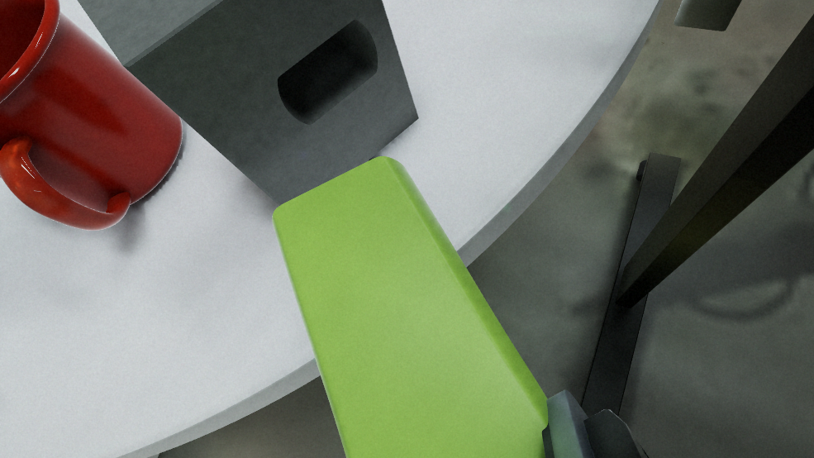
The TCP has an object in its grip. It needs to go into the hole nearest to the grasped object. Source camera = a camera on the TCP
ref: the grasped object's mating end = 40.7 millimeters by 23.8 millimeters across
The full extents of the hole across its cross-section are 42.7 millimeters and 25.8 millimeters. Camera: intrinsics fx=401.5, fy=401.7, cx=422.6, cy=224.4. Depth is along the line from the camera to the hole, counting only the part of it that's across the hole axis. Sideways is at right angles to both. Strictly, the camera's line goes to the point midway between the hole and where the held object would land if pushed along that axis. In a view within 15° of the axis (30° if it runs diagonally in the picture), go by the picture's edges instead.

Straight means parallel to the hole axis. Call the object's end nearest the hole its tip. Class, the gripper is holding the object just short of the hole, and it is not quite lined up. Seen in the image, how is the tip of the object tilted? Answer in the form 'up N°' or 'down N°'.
up 16.5°

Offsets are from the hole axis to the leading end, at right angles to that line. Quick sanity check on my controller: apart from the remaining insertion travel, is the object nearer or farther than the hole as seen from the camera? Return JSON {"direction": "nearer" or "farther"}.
{"direction": "nearer"}

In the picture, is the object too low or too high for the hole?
It's too low in the picture.

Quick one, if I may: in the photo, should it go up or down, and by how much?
Up, 25.9 mm

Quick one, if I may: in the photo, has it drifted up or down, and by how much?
Down, 25.9 mm
